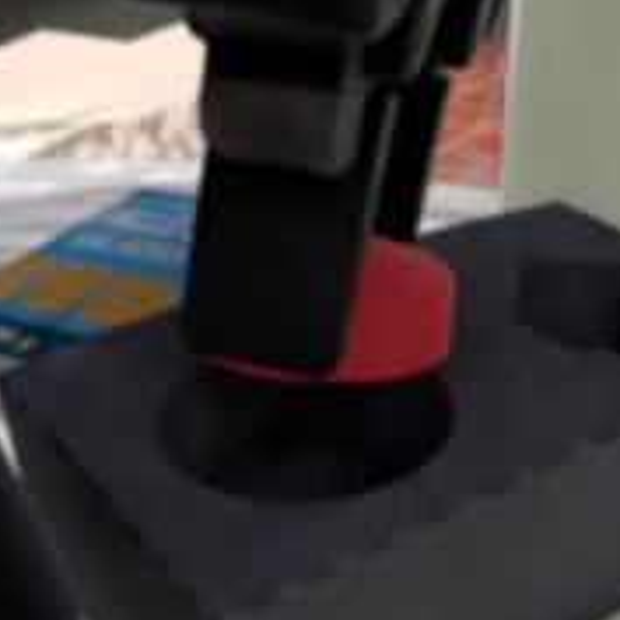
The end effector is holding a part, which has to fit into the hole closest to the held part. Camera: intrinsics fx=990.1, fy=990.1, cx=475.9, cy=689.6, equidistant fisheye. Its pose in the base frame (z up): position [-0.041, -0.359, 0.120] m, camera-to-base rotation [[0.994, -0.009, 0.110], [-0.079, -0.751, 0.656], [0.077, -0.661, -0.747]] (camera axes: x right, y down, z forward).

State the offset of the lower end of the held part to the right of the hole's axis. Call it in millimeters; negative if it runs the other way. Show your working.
Lower end at (321, 336), hole at (304, 409)
Gap along the axis ≈ 3.9 mm
Pushed straight in, it lands at (321, 358)
Its miss has a component of 18.1 px right
Scale that way ≈ 6.67 px/mm
Offset = 18.1 / 6.67 = 2.7 mm
Answer: 2.7
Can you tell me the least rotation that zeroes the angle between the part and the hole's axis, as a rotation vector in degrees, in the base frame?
[10, -4, 0]
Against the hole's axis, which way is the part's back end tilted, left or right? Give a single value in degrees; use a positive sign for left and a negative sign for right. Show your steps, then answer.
Lower end at (321, 336)
10 mm back along its center line: (325, 274)
If it were straight, that would be at (320, 278)
The difference has a component of 4.9 px right
At about 6.72 px/mm, that's 4.9 / 6.72 = 0.7 mm
Its back end leans asin(0.7 / 10) = 4° that way, so its lower end points left
Answer: -4
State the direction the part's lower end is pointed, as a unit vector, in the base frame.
[-0.06, -0.17, -0.98]
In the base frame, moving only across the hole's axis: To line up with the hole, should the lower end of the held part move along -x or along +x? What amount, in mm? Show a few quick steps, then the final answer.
Move right ≈ -2.7 mm, along [1.00, 0.06, 0.00]
Move to the far side ≈ -15.0 mm, along [-0.06, 1.00, 0.00]
x: -2.7 × 1.0 + -15.0 × -0.06 = -1.8 mm
Answer: -x, 1.8 mm
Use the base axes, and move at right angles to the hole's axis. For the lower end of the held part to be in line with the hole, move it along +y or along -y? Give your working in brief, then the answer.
Move right ≈ -2.7 mm, along [1.00, 0.06, 0.00]
Move to the far side ≈ -15.0 mm, along [-0.06, 1.00, 0.00]
y: -2.7 × 0.06 + -15.0 × 1.0 = -15.2 mm
Answer: -y
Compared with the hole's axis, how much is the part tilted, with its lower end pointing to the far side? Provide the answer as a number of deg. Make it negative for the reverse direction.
-9
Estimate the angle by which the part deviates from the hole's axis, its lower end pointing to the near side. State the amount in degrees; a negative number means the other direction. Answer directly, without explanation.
9
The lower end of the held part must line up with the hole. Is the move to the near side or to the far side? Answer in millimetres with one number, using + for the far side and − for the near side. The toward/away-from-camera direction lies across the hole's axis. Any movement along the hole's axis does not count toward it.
-15.0
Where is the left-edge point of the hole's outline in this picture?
(155, 418)
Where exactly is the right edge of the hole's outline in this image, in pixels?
(454, 405)
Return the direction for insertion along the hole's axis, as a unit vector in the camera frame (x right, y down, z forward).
[-0.08, 0.66, 0.75]
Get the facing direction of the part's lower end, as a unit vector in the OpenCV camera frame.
[-0.12, 0.77, 0.62]
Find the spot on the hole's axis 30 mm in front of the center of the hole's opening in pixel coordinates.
(300, 216)
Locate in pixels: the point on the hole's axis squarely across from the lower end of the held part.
(304, 386)
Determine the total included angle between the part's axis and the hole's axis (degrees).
10 deg
